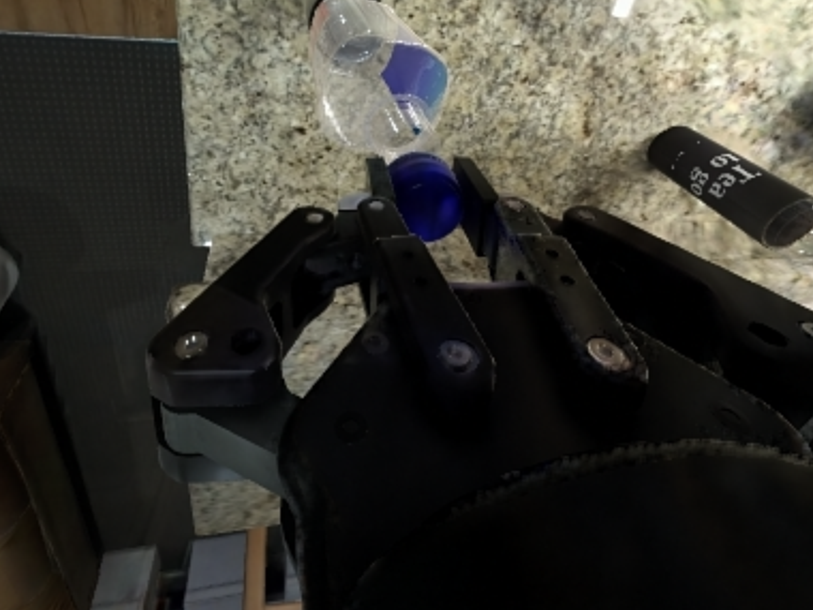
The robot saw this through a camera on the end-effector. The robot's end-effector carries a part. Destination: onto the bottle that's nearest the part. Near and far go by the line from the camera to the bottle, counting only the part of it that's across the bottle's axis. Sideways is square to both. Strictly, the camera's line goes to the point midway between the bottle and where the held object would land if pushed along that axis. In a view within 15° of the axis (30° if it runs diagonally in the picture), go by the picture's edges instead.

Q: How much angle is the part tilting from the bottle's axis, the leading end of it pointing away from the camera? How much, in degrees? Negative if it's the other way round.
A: 9
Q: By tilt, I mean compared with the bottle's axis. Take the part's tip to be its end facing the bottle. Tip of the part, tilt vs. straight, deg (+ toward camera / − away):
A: -9°
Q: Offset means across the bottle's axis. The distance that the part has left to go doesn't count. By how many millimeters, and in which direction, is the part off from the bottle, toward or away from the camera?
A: 12 mm away from the camera
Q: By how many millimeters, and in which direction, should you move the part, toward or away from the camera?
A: 12 mm toward the camera
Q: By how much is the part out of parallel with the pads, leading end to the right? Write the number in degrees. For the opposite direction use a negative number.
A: 0
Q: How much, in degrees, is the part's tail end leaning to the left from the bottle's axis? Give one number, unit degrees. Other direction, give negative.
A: 2
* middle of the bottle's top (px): (410, 151)
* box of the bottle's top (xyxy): [380, 123, 441, 176]
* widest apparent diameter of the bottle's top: 63 px
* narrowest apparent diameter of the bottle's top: 51 px
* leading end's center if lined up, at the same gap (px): (414, 159)
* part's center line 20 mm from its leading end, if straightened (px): (432, 218)
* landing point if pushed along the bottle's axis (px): (412, 176)
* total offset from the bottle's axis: 13 mm
